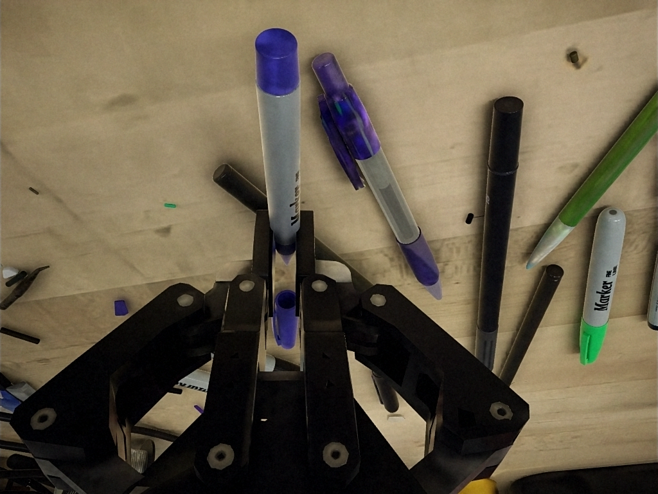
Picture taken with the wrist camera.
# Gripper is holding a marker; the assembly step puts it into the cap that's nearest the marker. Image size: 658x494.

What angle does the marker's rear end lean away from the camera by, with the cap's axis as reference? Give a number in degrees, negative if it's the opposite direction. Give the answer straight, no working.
-10
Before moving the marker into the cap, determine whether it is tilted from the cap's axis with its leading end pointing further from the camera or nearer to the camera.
Further
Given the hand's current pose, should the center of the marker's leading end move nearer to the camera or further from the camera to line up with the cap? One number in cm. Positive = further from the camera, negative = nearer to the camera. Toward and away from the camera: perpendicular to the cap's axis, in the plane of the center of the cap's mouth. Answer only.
-0.19
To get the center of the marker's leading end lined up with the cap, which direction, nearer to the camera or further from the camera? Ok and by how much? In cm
Nearer, 0.19 cm
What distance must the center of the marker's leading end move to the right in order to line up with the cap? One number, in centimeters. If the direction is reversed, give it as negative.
-0.03
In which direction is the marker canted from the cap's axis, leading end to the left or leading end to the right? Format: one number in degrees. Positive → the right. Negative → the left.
1
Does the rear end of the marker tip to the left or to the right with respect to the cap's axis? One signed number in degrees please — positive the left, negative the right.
1
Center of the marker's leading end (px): (287, 264)
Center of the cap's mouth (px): (287, 300)
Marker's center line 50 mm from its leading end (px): (284, 209)
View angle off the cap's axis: 29°
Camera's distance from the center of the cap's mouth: 24.2 cm
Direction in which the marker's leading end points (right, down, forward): [-0.06, 0.42, 0.90]
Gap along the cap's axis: 2.88 cm
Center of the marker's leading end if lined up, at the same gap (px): (286, 268)
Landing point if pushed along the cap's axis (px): (287, 297)
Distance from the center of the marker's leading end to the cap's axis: 0.19 cm
